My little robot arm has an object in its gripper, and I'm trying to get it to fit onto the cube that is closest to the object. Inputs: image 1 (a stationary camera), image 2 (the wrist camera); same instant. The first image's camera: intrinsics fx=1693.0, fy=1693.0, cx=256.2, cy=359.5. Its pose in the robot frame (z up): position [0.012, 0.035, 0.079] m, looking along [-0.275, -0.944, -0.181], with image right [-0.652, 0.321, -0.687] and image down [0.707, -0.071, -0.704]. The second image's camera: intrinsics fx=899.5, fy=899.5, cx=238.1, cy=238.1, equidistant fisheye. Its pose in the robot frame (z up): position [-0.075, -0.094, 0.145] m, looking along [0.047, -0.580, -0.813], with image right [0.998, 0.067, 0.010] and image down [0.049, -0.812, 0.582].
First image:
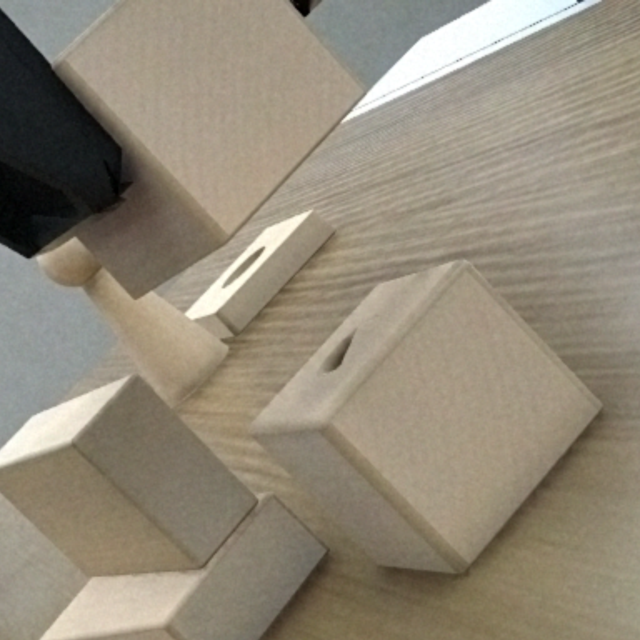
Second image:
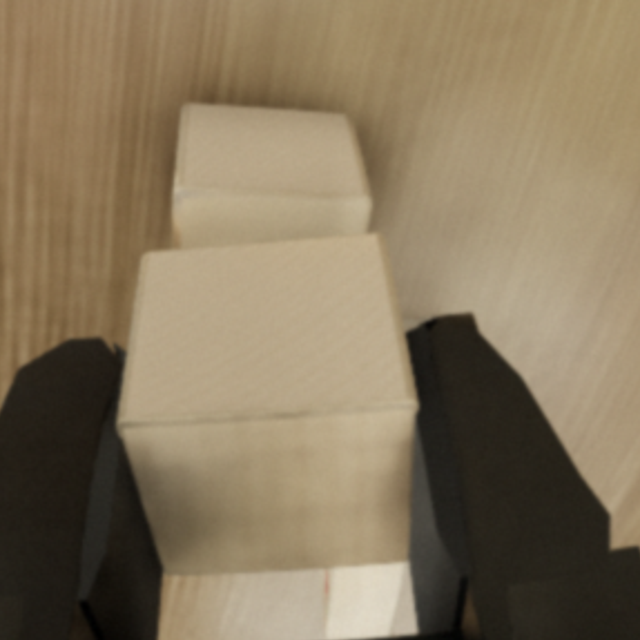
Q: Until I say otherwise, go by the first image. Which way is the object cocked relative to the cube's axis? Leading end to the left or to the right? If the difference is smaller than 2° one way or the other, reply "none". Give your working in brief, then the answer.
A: Leading end at (249, 199)
20 mm back along its center line: (144, 86)
If it were straight, that would be at (142, 88)
The difference has a component of 2.0 px to the right
At about 7.76 px/mm, that's 2.0 / 7.76 = 0.3 mm
Its rear end leans asin(0.3 / 20) = 1° that way, so its leading end points to the left
=> none
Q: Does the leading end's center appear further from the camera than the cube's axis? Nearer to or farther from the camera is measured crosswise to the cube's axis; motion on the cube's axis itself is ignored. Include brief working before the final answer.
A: The first image: leading end at (249, 199), cube at (349, 345)
The second image: leading end at (273, 330), cube at (267, 270)
Let g be the gap along the axis, d the offset away from the first image's camera, and s the offset to the right in the first image
s ≈ 3.8 mm
In the first image it looks 22.9 mm out along the axis: 0.98 g + 0.21 d = 22.9
In the second image it looks 8.2 mm out along the axis: 0.61 g + 0.71 d - 0.36 s = 8.2
Solving: g = 25.1 mm, d = -8.1 mm
=> No
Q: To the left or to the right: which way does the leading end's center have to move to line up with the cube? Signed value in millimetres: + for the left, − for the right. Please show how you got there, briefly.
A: Leading end at (249, 199), cube at (349, 345)
Gap along the axis ≈ 25.2 mm
Pushed straight on, it lands at (379, 335)
Its miss has a component of 28.2 px to the right
Scale that way ≈ 7.34 px/mm
Offset = 28.2 / 7.34 = 3.8 mm
=> 3.8
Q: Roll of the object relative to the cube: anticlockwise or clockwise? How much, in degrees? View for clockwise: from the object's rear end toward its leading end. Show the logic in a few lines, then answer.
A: Across its leading end, its midline runs from (176, 276) to (317, 127)
Matched to the cube, that would run from (169, 280) to (326, 122)
So it's rolled about 10° anticlockwise
=> Anticlockwise, 10°
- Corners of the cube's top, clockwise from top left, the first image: (379, 279), (466, 253), (314, 423), (241, 430)
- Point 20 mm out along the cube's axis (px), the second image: (272, 353)
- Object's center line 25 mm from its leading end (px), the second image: (278, 473)
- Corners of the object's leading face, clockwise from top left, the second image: (141, 249), (386, 229), (387, 397), (176, 413)
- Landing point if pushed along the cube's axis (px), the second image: (266, 223)
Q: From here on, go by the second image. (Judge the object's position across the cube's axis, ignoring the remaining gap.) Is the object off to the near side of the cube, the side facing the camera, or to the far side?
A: near
